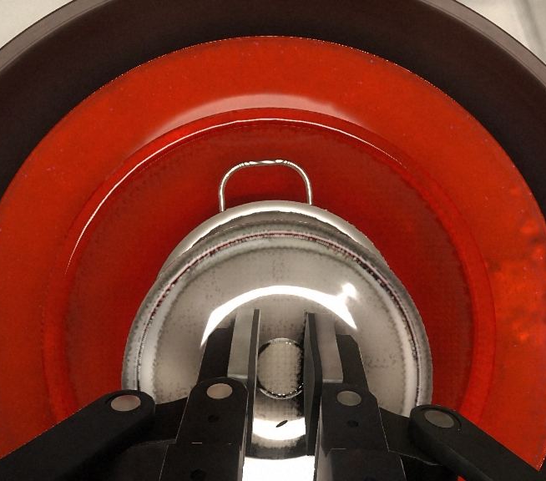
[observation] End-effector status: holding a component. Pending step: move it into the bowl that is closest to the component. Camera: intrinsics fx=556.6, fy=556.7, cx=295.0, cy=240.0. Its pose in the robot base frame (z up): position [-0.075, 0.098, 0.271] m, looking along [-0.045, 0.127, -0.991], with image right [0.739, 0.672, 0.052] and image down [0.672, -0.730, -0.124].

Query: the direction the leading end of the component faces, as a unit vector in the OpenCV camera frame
[-0.06, 0.24, 0.97]
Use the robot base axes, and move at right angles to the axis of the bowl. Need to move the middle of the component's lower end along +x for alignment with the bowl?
No
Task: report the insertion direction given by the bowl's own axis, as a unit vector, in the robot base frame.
[0.00, 0.00, -1.00]
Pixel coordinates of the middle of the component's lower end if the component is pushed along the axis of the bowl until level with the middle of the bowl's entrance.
(278, 362)
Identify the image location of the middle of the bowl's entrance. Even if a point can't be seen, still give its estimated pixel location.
(274, 327)
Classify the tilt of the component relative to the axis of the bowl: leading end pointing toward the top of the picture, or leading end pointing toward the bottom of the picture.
Down
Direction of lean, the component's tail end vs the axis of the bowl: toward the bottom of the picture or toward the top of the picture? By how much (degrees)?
6.9 degrees up
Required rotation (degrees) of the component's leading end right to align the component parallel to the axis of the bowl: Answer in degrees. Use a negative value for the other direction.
+0.6
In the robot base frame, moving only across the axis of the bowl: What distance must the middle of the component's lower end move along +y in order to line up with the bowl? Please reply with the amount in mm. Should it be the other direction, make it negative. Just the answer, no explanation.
+8.2
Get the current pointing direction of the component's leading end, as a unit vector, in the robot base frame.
[0.07, -0.10, -0.99]
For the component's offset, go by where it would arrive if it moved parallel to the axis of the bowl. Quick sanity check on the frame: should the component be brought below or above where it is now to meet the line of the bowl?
Above
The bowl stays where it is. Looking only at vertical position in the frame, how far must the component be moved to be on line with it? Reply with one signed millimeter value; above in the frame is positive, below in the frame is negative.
+12.4 mm
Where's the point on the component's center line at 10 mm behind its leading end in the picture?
(280, 368)
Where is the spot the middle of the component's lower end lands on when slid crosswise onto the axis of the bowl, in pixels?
(275, 329)
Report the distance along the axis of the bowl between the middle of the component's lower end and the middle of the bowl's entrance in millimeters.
Hard to tell when looking along the axis: probably 20 to 42 mm. A look from the side would settle it.
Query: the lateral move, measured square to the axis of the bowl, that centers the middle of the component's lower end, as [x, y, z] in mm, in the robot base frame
[-9.5, 8.2, 0.0]
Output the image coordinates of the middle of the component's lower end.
(279, 369)
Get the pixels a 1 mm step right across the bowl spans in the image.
2.8
